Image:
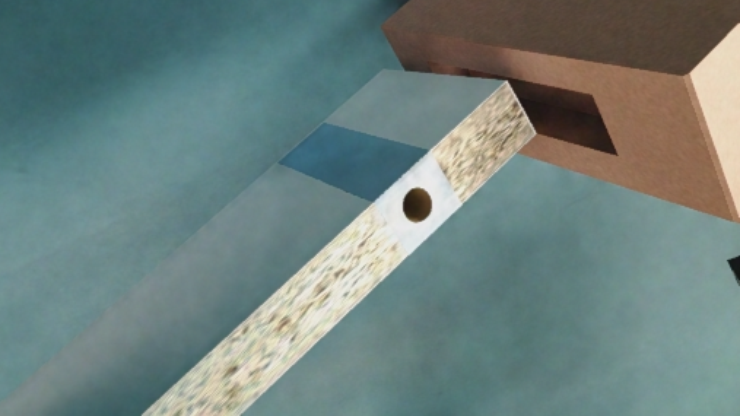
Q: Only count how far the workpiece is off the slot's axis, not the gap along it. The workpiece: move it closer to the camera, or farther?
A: Closer
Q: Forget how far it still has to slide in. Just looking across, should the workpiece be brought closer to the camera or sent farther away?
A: closer
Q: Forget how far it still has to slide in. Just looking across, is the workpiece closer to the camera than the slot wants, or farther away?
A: farther away
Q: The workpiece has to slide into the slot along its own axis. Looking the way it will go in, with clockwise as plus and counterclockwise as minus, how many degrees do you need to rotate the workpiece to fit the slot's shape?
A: +7°
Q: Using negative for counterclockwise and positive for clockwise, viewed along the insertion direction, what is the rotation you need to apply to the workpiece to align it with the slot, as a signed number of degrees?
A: +7°
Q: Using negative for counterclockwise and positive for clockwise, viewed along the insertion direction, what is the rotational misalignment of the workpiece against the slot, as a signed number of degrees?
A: -7°
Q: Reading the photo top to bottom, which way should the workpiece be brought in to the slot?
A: Toward the bottom
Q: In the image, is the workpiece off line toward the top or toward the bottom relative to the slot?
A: Toward the top
